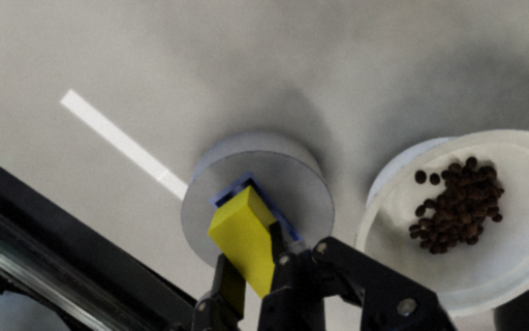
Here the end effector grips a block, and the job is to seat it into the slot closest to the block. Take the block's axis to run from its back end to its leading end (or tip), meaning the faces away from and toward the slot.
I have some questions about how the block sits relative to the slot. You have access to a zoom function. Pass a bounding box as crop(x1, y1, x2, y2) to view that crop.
crop(180, 110, 360, 290)
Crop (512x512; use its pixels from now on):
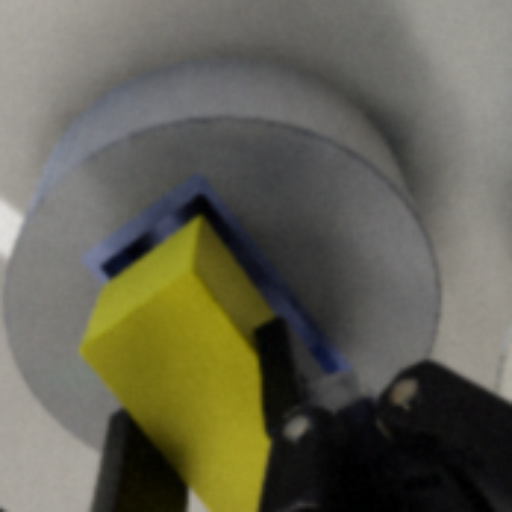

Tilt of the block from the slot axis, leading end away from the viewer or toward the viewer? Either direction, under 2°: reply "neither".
Away

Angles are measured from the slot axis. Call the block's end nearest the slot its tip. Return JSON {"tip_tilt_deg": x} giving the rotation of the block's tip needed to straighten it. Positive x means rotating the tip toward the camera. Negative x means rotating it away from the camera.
{"tip_tilt_deg": 7}

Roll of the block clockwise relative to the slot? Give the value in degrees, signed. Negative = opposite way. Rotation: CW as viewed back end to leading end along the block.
0

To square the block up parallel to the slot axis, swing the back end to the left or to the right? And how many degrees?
1° right

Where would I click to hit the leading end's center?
[223, 346]

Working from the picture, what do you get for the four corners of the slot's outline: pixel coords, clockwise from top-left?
[93, 261], [204, 193], [345, 375], [241, 430]

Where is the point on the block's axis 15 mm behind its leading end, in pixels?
[222, 381]

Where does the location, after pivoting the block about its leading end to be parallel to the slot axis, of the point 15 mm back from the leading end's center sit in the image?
[224, 388]

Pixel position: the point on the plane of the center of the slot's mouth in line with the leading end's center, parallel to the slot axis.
[223, 320]
